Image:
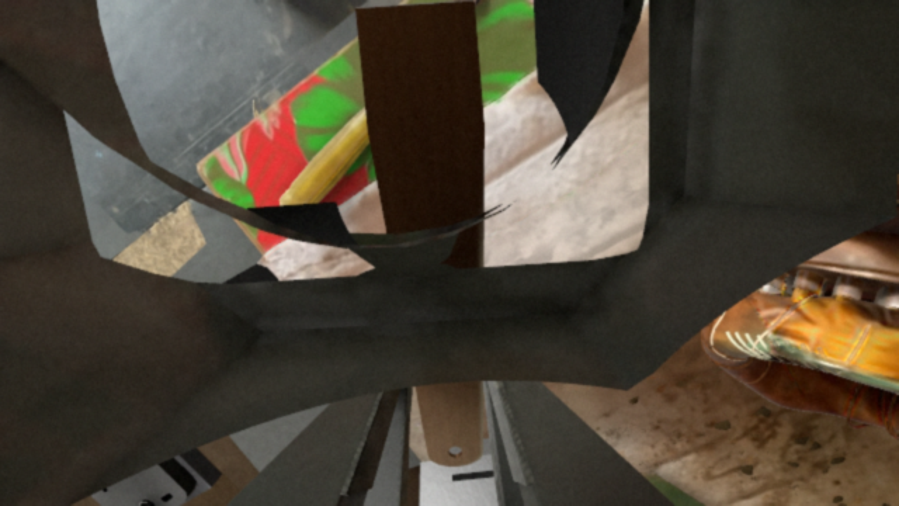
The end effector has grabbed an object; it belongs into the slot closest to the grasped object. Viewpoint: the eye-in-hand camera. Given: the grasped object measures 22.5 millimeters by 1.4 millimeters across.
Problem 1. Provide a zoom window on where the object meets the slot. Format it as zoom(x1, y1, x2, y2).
zoom(390, 336, 560, 506)
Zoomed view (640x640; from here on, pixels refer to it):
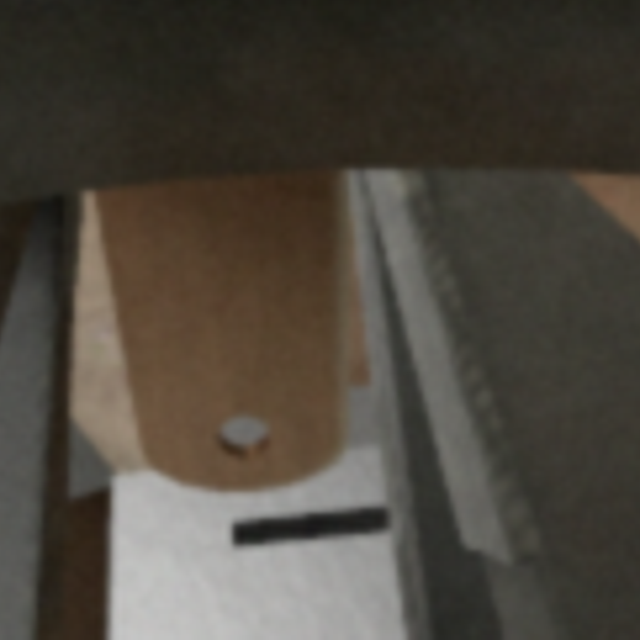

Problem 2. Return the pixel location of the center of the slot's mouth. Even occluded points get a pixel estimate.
(321, 525)

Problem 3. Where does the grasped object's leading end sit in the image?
(249, 485)

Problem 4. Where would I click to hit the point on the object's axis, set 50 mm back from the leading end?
(226, 241)

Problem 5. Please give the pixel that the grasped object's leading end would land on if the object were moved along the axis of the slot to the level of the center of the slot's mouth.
(309, 569)

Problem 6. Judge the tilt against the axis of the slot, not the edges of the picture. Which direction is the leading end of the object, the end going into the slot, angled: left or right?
left

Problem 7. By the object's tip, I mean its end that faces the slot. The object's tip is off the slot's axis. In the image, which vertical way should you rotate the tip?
Up

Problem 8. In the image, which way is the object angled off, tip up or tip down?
Tip down

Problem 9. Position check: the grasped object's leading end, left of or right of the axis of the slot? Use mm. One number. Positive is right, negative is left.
-1.8

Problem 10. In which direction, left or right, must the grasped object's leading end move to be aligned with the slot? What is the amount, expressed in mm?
Right, 1.8 mm

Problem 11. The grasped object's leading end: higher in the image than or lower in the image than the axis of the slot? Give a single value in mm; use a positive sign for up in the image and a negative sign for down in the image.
-5.1

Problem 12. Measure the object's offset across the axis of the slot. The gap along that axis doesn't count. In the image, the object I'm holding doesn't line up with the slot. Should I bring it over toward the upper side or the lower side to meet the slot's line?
upper
